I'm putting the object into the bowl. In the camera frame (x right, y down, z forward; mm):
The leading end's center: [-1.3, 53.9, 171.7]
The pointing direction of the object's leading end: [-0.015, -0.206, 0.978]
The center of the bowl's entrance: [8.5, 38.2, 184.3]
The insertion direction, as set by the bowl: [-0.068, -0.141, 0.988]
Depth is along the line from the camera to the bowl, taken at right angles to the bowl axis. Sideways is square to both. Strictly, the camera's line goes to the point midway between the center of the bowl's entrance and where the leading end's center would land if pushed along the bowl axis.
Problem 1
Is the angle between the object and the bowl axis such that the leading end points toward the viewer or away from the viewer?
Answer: toward
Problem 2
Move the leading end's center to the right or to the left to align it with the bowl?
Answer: right
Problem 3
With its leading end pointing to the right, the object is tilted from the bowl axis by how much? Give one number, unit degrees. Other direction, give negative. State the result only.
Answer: 4
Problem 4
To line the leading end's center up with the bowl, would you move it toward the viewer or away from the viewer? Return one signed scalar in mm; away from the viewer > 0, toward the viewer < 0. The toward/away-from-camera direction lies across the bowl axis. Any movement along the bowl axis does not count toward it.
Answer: -11
